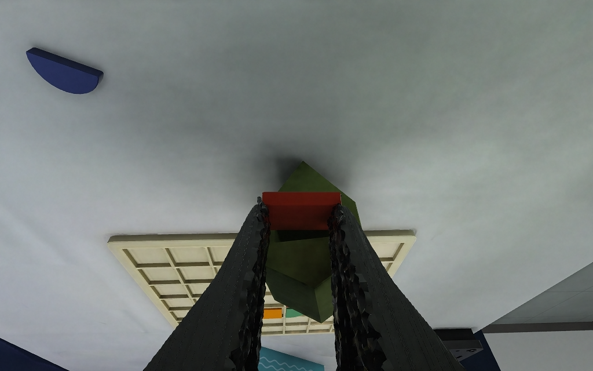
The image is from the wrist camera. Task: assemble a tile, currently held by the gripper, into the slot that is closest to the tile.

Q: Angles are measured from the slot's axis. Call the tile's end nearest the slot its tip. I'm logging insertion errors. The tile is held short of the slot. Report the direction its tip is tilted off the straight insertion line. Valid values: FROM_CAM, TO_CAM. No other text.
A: FROM_CAM

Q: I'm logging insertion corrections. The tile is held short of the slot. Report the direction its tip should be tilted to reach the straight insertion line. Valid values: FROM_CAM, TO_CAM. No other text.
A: TO_CAM

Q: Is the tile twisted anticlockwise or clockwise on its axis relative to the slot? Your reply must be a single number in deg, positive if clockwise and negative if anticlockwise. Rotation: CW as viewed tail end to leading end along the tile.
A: 2

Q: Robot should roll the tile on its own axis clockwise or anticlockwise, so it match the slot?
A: anticlockwise

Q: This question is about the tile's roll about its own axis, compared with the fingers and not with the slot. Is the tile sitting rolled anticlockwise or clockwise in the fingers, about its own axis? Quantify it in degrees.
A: Anticlockwise, 2°

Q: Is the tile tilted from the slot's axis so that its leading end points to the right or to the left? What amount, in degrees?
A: Left, 7°

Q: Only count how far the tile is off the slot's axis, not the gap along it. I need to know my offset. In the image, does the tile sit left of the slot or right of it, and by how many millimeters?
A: Left of it, 3.9 mm

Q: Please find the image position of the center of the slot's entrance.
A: (309, 230)

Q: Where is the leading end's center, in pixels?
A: (298, 224)

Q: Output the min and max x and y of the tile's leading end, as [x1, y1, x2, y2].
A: [266, 218, 330, 230]

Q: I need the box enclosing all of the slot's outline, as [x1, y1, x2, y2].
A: [274, 217, 345, 242]

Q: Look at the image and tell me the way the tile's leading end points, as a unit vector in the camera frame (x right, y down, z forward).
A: [-0.04, 0.46, 0.89]

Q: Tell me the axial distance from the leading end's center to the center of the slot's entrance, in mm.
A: 6.6 mm

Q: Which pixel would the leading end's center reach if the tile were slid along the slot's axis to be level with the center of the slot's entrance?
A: (300, 233)

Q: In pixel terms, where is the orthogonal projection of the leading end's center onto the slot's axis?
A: (307, 220)
